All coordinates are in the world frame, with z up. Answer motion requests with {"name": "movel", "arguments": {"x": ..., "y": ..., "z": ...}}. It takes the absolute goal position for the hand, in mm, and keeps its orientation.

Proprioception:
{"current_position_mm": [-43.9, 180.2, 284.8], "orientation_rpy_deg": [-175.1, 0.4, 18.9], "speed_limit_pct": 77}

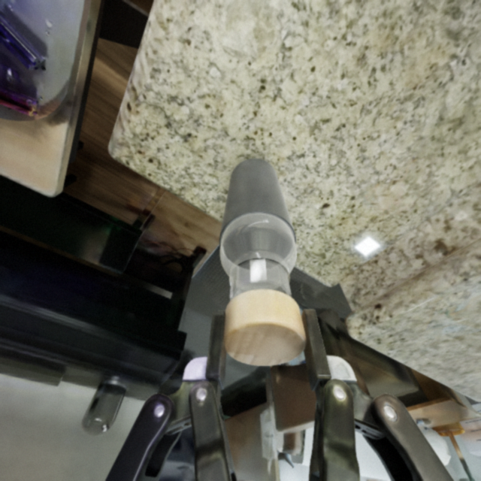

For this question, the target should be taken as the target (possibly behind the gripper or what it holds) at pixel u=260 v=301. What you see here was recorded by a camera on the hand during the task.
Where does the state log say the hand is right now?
[-43.9, 180.2, 284.8]
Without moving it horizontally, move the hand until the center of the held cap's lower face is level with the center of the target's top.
{"name": "movel", "arguments": {"x": -43.9, "y": 180.2, "z": 276.7}}
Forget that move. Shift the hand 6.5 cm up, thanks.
{"name": "movel", "arguments": {"x": -43.9, "y": 180.2, "z": 349.8}}
